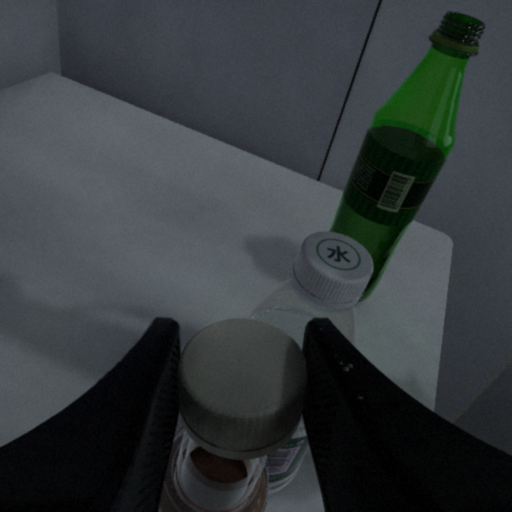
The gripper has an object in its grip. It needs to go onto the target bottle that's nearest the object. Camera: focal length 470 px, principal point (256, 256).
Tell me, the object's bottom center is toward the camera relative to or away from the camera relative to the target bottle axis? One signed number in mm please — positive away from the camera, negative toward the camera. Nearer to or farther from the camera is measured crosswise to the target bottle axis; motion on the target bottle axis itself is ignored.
+0.3
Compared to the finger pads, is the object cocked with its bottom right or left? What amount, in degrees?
0°
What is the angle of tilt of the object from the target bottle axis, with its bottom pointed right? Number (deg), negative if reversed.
+10
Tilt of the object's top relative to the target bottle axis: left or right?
left
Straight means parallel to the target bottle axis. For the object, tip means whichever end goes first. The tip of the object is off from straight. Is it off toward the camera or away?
toward
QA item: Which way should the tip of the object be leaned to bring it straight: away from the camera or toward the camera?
The tip should be leaned 2° away from the camera.
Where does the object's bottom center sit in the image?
(241, 402)
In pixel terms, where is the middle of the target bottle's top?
(225, 446)
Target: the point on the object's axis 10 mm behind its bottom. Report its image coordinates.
(242, 377)
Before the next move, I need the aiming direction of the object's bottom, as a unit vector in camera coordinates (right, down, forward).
[-0.05, 0.80, 0.60]
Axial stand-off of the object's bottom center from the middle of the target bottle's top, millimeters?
23.9 mm
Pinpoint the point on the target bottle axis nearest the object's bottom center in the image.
(240, 402)
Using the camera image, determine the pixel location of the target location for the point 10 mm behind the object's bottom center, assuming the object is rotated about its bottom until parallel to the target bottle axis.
(248, 380)
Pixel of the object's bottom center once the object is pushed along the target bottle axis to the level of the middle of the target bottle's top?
(225, 445)
